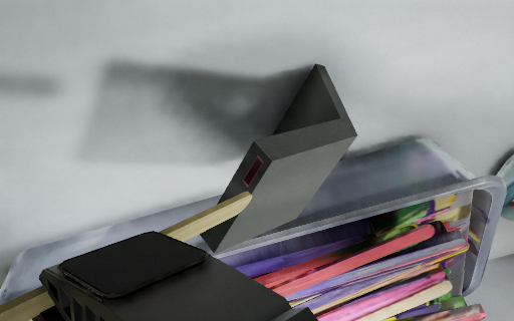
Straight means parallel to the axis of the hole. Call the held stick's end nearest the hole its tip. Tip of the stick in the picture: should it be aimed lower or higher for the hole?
lower
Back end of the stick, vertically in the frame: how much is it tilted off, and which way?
4°, down
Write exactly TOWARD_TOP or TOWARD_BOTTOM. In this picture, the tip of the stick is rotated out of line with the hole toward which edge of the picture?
TOWARD_TOP
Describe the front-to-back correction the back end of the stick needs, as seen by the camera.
Leaning away from the camera
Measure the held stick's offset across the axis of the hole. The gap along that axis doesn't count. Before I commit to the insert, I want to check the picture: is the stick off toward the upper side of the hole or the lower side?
It's off toward the lower side in the picture.
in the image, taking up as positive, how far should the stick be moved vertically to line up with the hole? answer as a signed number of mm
+8 mm
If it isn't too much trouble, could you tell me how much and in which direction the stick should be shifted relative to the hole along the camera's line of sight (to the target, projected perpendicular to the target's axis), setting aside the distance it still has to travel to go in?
2 mm away from the camera
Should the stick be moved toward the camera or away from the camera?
away from the camera
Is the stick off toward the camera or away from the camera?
toward the camera
